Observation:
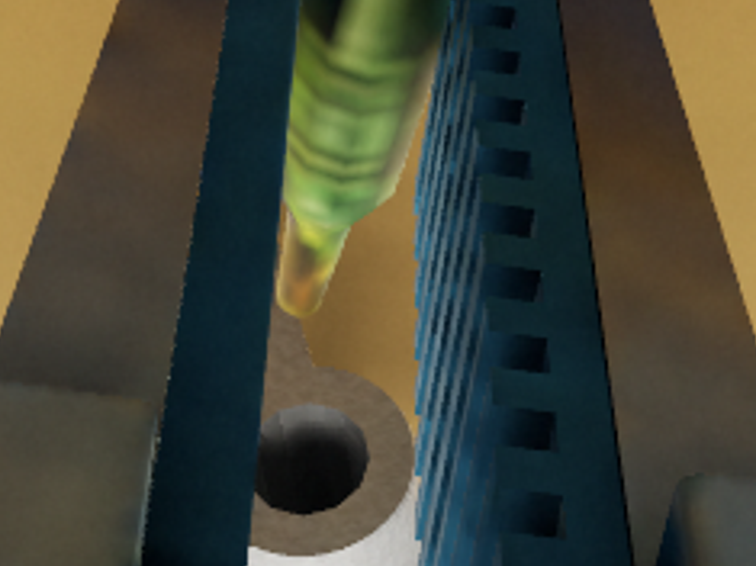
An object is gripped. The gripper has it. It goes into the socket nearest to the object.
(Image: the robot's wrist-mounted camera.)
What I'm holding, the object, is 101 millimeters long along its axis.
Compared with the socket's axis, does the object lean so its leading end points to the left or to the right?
left
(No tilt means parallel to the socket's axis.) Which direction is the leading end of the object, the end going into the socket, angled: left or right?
left
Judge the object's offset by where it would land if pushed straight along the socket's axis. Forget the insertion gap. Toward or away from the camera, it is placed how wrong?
Too far away from the camera
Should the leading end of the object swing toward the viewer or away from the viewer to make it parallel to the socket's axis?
toward
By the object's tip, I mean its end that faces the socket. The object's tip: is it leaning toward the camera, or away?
away
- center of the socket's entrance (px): [306, 458]
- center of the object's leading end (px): [299, 294]
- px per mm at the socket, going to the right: 14.1
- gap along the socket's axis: 14.3 mm
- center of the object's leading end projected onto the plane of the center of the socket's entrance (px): [319, 406]
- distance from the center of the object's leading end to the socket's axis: 4.3 mm
